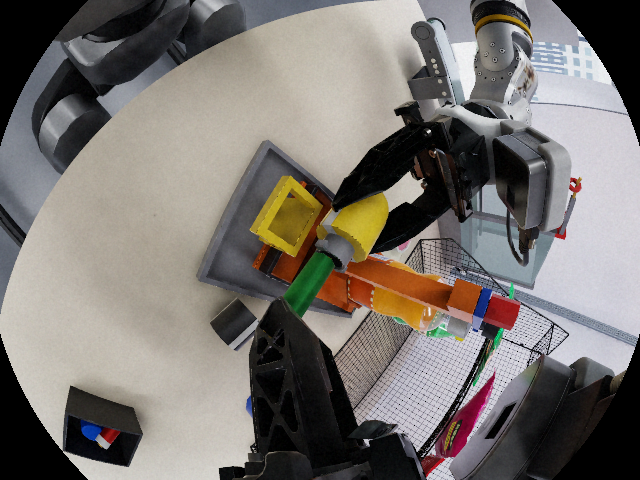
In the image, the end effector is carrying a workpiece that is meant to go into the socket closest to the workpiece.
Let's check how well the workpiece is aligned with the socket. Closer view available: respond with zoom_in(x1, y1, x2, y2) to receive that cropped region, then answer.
zoom_in(260, 220, 360, 320)
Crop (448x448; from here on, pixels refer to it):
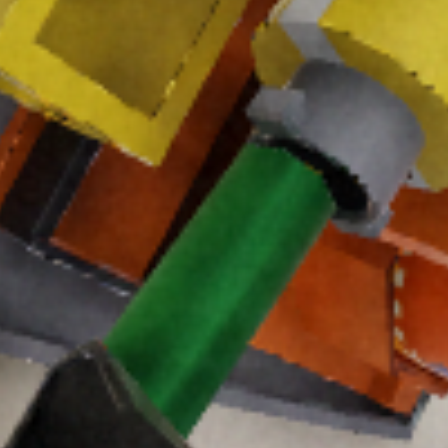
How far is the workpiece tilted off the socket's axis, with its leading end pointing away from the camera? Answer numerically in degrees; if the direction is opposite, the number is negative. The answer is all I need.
8
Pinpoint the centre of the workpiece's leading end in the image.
[287, 180]
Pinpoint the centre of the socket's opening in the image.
[312, 180]
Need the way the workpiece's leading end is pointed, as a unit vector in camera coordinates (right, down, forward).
[0.51, -0.69, 0.52]
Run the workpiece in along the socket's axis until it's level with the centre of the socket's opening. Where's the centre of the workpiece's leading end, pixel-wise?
[295, 169]
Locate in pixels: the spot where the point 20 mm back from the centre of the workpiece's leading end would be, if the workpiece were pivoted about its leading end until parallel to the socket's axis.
[200, 306]
